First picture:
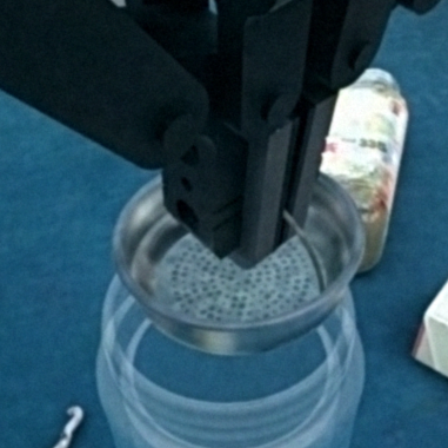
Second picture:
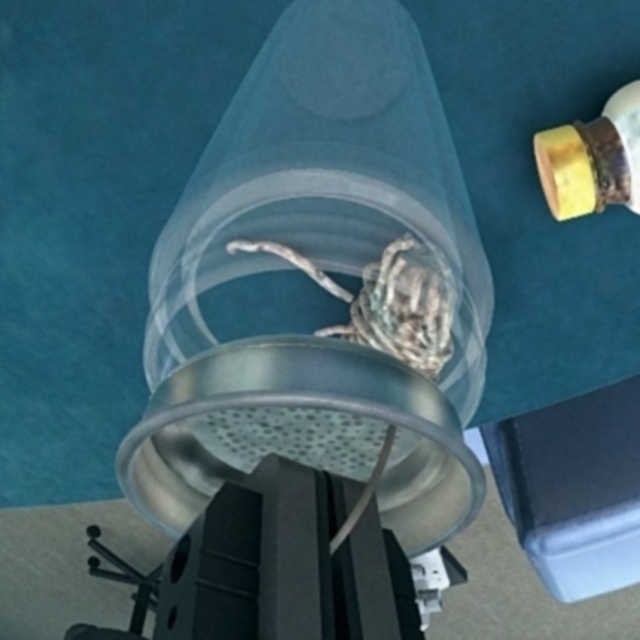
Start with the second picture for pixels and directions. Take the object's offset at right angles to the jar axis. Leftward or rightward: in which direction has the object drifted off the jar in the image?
Leftward
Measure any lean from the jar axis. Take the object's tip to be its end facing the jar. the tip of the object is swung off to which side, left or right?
left
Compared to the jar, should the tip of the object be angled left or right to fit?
Right.
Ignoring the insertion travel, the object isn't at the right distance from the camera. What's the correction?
Move it farther from the camera.
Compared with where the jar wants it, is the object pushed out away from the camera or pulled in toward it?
Pulled in
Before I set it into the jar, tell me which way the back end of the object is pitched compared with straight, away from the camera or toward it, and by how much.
Away from the camera by 2°
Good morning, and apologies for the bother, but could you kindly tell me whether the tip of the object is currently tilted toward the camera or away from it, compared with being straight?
Toward
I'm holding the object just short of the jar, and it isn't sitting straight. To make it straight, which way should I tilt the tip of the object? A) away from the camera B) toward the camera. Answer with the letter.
A
